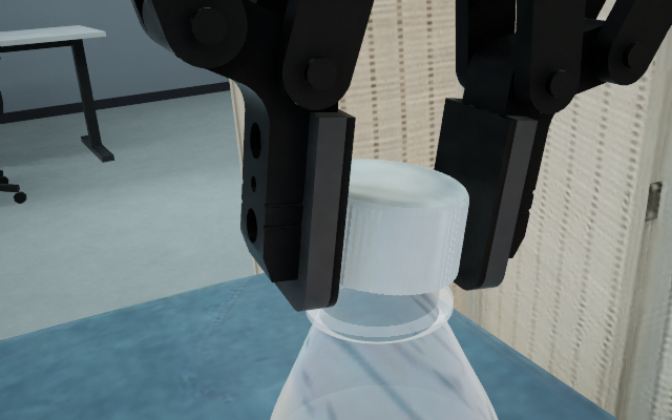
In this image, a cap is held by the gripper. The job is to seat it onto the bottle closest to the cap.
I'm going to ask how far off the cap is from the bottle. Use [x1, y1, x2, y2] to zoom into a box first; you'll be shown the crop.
[250, 130, 540, 420]
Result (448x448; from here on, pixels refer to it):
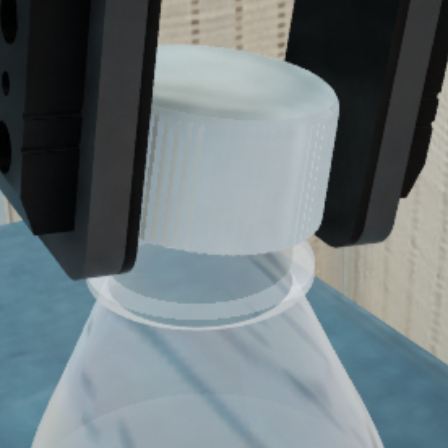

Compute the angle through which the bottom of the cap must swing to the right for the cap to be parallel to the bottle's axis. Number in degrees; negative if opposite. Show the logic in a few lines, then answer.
Bottom at [201, 200]
10 mm back along its center line: [210, 132]
If it were straight, that would be at [199, 132]
The difference has a component of 11.1 px to the right
At about 7.51 px/mm, that's 11.1 / 7.51 = 1.5 mm
Its top leans asin(1.5 / 10) = 9° that way, so its bottom points to the left
So: 9

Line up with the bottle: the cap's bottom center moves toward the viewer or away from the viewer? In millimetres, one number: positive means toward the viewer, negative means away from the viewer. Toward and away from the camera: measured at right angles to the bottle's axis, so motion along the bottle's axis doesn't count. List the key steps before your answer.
Bottom at [201, 200], bottle at [198, 254]
Gap along the axis ≈ 8.3 mm
Pushed straight on, it lands at [202, 254]
Its miss has a component of 0.6 px away from the viewer
Scale that way ≈ 3.44 px/mm
Offset = 0.6 / 3.44 = 0.2 mm
So: 0.2

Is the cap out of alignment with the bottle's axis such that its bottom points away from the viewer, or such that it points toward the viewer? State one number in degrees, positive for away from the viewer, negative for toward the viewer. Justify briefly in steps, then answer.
Bottom at [201, 200]
10 mm back along its center line: [210, 132]
If it were straight, that would be at [199, 132]
The difference has a component of 0.7 px away from the viewer
At about 2.74 px/mm, that's 0.7 / 2.74 = 0.3 mm
Its top leans asin(0.3 / 10) = 2° that way, so its bottom points toward the viewer
So: -2

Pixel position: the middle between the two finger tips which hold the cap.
[212, 191]

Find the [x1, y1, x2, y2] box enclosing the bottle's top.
[83, 205, 315, 316]

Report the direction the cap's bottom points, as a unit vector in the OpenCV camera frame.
[-0.10, 0.94, 0.34]

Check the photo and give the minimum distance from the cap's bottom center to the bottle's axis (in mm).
0.6
